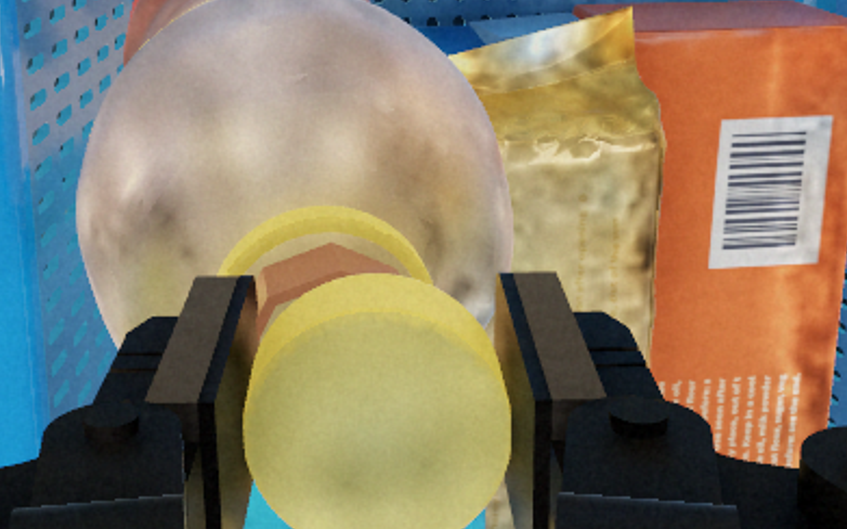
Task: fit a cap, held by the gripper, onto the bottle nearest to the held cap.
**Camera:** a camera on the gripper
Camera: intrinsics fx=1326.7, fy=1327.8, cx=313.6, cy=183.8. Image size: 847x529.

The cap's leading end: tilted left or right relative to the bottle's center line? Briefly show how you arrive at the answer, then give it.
Leading end at (375, 387)
10 mm back along its center line: (376, 425)
If it were straight, that would be at (388, 427)
The difference has a component of 10.6 px left
At about 9.07 px/mm, that's 10.6 / 9.07 = 1.2 mm
Its rear end leans asin(1.2 / 10) = 7° that way, so its leading end points right
Answer: right

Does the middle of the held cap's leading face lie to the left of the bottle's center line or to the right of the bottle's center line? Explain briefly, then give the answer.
Leading end at (375, 387), bottle at (335, 364)
Gap along the axis ≈ 5.7 mm
Pushed straight on, it lands at (368, 366)
Its miss has a component of 31.5 px right
Scale that way ≈ 8.25 px/mm
Offset = 31.5 / 8.25 = 3.8 mm
Answer: right

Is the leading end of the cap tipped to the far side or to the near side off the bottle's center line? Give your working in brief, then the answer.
If it were straight, the cap would be seen about 27° from end-on
It's seen about 24° from end-on
Its rear end leans 27 - 24 = 3° to the near side, so its leading end points to the far side
Answer: far side

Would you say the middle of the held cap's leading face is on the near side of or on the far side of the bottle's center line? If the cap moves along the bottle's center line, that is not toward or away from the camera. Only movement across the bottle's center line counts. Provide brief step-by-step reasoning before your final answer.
Leading end at (375, 387), bottle at (335, 364)
Gap along the axis ≈ 5.7 mm
Pushed straight on, it lands at (368, 366)
Its miss has a component of 12.3 px to the far side
Scale that way ≈ 7.47 px/mm
Offset = 12.3 / 7.47 = 1.6 mm
Answer: far side

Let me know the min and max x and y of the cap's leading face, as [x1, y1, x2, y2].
[251, 269, 500, 499]

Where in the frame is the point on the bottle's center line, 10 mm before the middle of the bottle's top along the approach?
(345, 401)

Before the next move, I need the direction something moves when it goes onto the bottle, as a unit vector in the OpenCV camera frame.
[-0.10, -0.30, 0.95]

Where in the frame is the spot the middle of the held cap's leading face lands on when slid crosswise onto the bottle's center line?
(340, 384)
